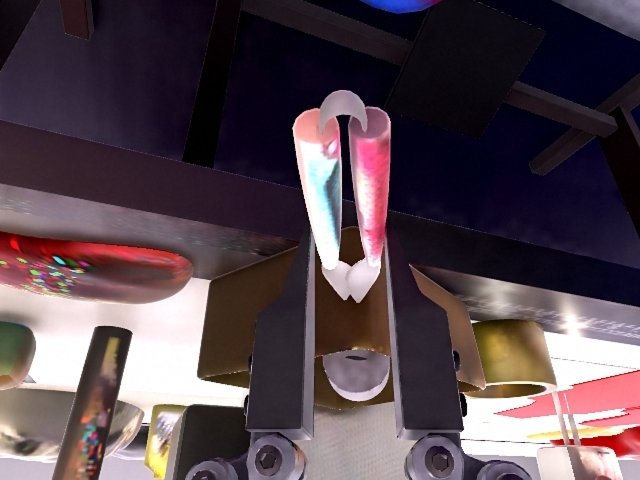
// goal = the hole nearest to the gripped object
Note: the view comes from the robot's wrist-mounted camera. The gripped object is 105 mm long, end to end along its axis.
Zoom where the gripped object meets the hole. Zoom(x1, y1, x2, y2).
zoom(290, 250, 450, 410)
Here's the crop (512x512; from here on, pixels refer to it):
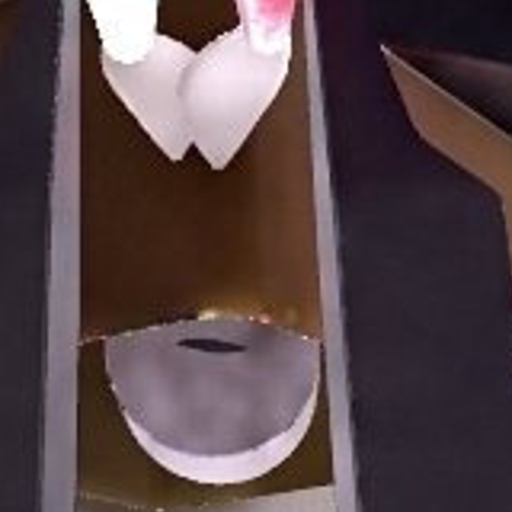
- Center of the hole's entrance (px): x=211, y=345
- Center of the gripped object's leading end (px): x=197, y=164
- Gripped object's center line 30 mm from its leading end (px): x=189, y=58
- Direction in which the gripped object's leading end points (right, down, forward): [0.09, 0.51, 0.85]
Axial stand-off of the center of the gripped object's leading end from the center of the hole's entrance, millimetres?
Hard to tell from nearly end-on: roughly 88 to 116 mm. A look from the side would help.
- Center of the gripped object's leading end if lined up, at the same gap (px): x=178, y=162
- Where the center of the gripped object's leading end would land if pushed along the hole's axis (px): x=224, y=347
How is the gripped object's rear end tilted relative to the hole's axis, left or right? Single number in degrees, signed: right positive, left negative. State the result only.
1.5
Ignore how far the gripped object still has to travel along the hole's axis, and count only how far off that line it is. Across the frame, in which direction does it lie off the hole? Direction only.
right
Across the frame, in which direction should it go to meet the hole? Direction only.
left
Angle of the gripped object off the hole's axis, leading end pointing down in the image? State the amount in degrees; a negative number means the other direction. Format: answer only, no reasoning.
0.9
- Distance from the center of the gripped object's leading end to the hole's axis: 2.4 mm
